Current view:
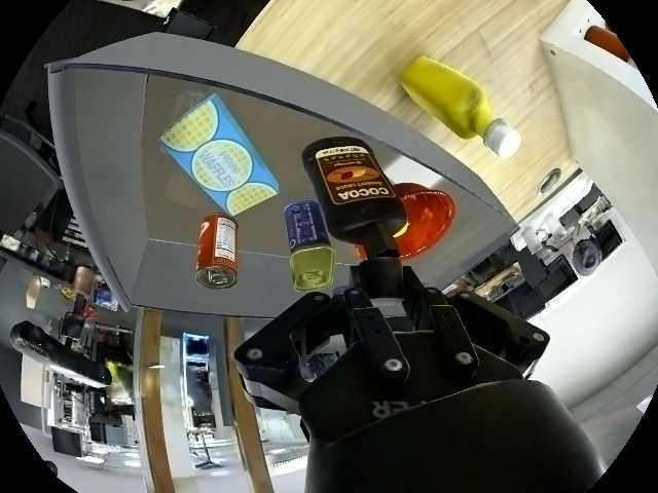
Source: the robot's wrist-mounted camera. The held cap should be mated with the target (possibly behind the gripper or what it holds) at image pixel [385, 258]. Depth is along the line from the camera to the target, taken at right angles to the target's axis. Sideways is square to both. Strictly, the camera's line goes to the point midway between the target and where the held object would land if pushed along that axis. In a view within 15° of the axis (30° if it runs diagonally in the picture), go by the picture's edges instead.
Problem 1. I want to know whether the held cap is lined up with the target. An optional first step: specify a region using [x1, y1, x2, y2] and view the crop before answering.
[330, 220, 440, 330]
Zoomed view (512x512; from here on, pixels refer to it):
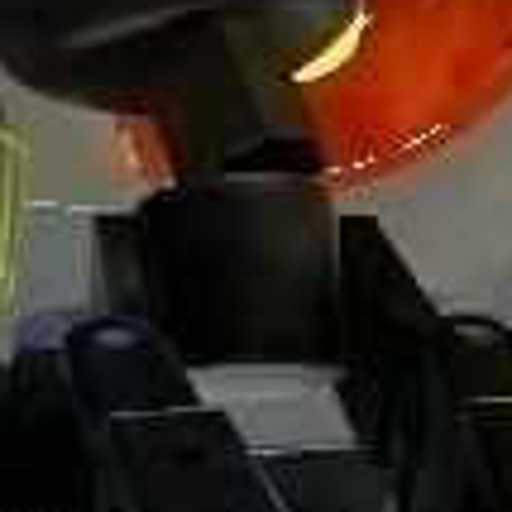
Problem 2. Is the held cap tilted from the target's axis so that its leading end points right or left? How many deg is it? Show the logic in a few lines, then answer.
Leading end at (234, 208)
20 mm back along its center line: (240, 340)
If it were straight, that would be at (281, 325)
The difference has a component of 43.7 px left
At about 7.07 px/mm, that's 43.7 / 7.07 = 6.2 mm
Its tail end leans asin(6.2 / 20) = 18° that way, so its leading end points right
=> 18 deg right
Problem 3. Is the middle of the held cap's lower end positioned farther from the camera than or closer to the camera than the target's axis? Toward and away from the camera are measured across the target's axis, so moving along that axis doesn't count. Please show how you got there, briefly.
Leading end at (234, 208), target at (259, 180)
Gap along the axis ≈ 6.1 mm
Pushed straight on, it lands at (221, 174)
Its miss has a component of 19.6 px closer to the camera
Scale that way ≈ 3.14 px/mm
Offset = 19.6 / 3.14 = 6.2 mm
=> Closer
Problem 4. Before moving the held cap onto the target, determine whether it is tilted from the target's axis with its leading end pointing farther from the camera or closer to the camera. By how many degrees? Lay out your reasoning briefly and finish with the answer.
If it were straight, the held cap would be seen about 63° from end-on
It's seen about 70° from end-on
Its tail end leans 70 - 63 = 7° farther from the camera, so its leading end points closer to the camera
=> 7 deg closer
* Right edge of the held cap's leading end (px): (337, 197)
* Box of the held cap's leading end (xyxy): [134, 170, 336, 240]
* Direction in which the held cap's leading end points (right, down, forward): [0.03, -0.91, 0.41]
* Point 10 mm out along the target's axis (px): (282, 233)
